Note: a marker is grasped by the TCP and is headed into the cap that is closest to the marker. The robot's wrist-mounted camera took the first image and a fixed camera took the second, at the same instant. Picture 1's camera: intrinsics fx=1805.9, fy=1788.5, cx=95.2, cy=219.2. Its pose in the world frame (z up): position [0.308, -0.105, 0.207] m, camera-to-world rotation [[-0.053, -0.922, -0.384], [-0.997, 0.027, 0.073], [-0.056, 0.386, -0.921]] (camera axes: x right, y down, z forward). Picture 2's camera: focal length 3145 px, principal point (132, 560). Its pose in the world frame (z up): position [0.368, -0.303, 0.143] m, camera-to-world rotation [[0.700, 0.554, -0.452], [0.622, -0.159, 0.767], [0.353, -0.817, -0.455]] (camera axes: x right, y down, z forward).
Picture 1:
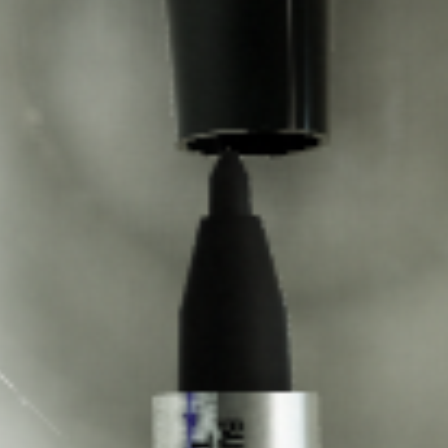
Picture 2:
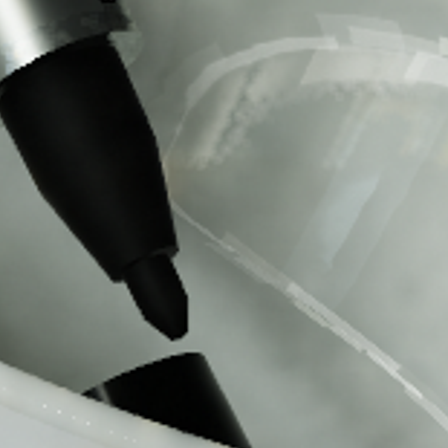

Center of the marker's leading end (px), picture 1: (228, 149)
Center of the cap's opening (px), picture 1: (252, 143)
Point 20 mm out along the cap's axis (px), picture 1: (258, 342)
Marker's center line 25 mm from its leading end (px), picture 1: (235, 408)
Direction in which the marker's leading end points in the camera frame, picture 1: [-0.02, -0.99, 0.14]
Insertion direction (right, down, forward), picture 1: [-0.02, -0.99, 0.15]
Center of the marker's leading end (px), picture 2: (180, 339)
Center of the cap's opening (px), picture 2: (118, 397)
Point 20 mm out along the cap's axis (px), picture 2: (16, 179)
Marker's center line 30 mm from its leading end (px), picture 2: (25, 14)
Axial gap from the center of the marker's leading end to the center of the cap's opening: 2 mm
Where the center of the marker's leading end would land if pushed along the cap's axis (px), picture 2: (189, 357)
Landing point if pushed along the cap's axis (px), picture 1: (228, 132)
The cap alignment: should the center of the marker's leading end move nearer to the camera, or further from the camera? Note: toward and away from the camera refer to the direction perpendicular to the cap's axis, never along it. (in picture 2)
Further
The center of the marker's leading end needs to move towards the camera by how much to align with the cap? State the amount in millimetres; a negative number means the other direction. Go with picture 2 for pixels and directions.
-2
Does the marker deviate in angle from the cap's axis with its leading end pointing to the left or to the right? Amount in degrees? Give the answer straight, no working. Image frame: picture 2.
0°
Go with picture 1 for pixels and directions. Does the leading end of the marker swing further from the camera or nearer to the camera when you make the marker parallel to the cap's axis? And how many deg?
0°
